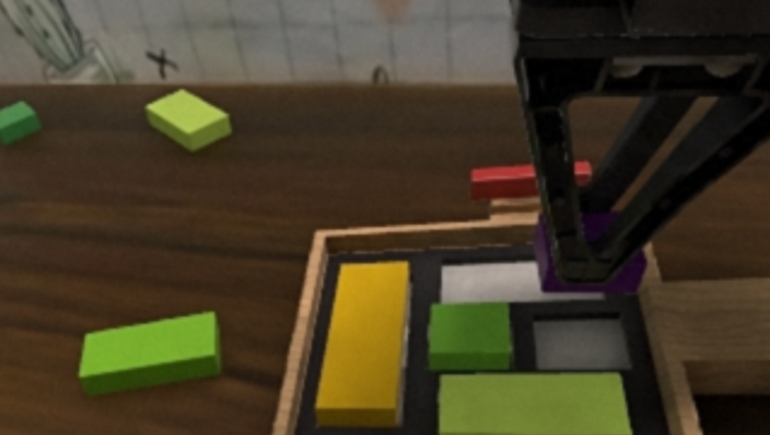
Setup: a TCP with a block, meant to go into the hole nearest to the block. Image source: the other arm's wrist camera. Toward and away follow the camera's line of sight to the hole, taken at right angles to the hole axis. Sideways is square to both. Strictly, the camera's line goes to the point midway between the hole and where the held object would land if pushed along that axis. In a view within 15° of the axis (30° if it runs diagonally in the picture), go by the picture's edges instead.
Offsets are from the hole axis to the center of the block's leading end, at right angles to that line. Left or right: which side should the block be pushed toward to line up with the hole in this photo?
right

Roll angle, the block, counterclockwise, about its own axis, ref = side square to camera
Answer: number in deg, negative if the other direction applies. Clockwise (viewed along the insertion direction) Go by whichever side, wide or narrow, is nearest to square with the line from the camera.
17

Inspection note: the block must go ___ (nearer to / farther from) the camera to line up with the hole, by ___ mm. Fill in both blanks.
Farther from, 6.6 mm

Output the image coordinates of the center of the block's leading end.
[582, 266]

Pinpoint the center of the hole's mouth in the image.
[580, 339]

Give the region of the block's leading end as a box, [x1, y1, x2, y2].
[532, 240, 637, 294]

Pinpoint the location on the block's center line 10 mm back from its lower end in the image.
[590, 238]

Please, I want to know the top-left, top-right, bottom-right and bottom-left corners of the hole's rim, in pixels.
[532, 313], [621, 311], [633, 368], [537, 369]

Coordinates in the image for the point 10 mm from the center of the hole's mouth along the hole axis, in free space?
[584, 317]

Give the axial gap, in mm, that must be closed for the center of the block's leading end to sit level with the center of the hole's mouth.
35.2 mm

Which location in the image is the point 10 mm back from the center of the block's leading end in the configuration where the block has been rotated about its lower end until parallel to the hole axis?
[587, 238]

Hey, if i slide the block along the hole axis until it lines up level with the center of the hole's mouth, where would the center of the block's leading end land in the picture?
[566, 351]

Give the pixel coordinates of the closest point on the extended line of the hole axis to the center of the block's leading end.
[597, 254]
